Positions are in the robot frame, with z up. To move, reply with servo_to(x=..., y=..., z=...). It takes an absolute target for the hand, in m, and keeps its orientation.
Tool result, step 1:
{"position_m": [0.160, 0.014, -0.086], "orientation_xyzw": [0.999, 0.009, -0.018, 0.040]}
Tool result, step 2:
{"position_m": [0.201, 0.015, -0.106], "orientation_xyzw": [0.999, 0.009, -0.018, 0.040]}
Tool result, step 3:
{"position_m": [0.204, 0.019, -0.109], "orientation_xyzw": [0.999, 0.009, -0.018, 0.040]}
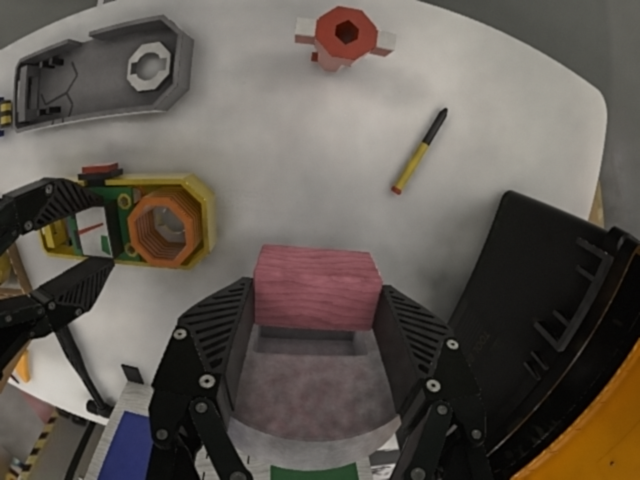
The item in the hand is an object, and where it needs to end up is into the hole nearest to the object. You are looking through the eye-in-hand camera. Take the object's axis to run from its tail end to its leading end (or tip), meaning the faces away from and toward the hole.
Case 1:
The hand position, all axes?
[0.204, 0.019, -0.109]

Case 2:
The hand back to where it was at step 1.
servo_to(x=0.160, y=0.014, z=-0.086)
